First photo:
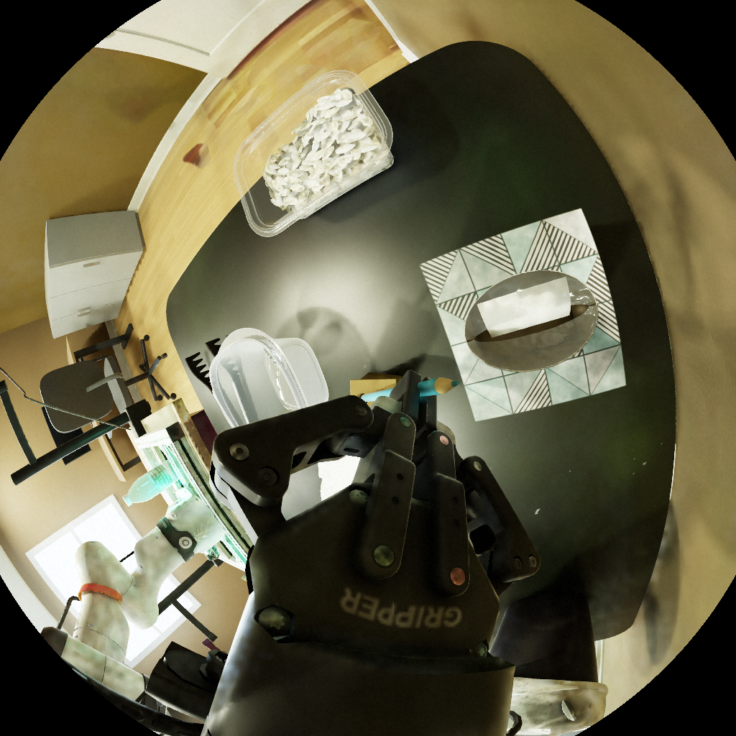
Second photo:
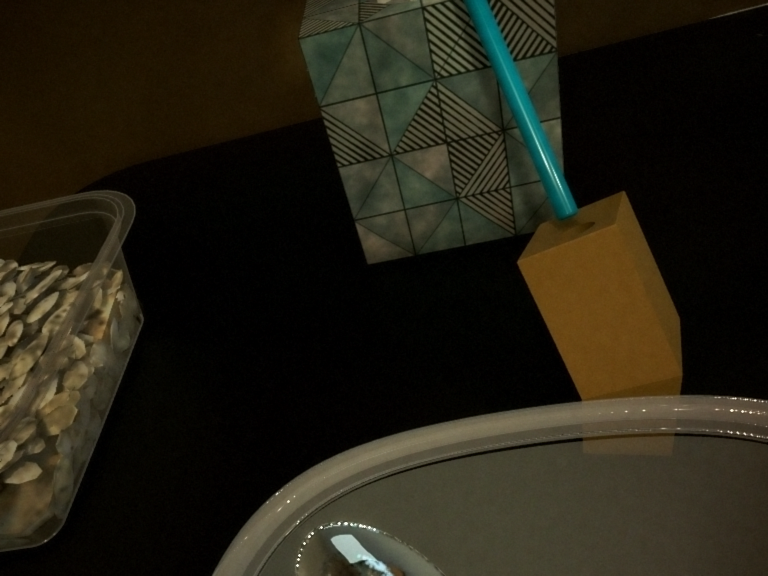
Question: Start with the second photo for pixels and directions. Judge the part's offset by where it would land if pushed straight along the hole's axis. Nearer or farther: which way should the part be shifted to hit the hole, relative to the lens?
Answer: Nearer
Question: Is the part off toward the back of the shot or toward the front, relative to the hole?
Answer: Toward the back
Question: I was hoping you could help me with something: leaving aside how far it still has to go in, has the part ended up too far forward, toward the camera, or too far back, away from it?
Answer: back
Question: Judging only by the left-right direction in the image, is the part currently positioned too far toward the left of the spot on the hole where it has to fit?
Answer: Yes
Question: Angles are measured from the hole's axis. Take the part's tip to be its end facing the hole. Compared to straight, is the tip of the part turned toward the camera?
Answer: Yes
